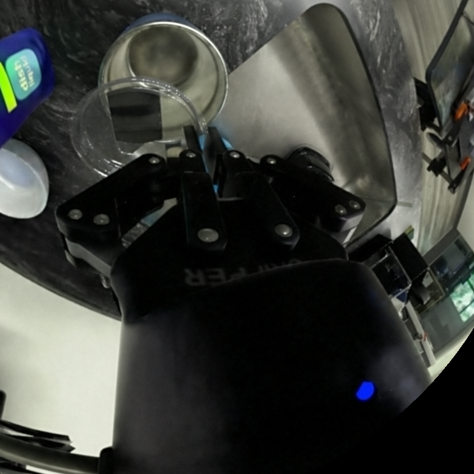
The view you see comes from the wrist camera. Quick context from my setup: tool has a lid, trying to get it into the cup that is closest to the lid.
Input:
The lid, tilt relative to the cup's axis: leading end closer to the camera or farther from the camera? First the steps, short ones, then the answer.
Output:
Leading end at (139, 127)
10 mm back along its center line: (138, 136)
If it were straight, that would be at (138, 134)
The difference has a component of 2.4 px farther from the camera
At about 1.32 px/mm, that's 2.4 / 1.32 = 1.8 mm
Its tail end leans asin(1.8 / 10) = 10° that way, so its leading end points closer to the camera
Final answer: closer
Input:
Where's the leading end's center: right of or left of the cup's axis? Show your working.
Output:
Leading end at (139, 127), cup at (164, 88)
Gap along the axis ≈ 7.5 mm
Pushed straight in, it lands at (139, 122)
Its miss has a component of 22.8 px left
Scale that way ≈ 1.45 px/mm
Offset = 22.8 / 1.45 = 15.7 mm
Final answer: left
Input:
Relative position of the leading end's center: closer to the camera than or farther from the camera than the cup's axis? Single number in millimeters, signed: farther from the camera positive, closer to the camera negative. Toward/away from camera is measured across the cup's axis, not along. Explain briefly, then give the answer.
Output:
Leading end at (139, 127), cup at (164, 88)
Gap along the axis ≈ 7.5 mm
Pushed straight in, it lands at (139, 122)
Its miss has a component of 35.4 px farther from the camera
Scale that way ≈ 1.33 px/mm
Offset = 35.4 / 1.33 = 26.6 mm
Final answer: 26.6
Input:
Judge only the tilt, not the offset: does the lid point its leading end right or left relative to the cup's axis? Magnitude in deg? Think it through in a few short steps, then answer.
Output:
Leading end at (139, 127)
10 mm back along its center line: (138, 136)
If it were straight, that would be at (138, 134)
The difference has a component of 0.1 px left
At about 1.52 px/mm, that's 0.1 / 1.52 = 0.1 mm
Its tail end leans asin(0.1 / 10) = 1° that way, so its leading end points right
Final answer: right, 1°
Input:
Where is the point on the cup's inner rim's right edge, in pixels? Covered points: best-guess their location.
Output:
(224, 91)
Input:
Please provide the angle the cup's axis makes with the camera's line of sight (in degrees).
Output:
20°
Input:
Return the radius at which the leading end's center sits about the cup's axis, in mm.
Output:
30.9 mm
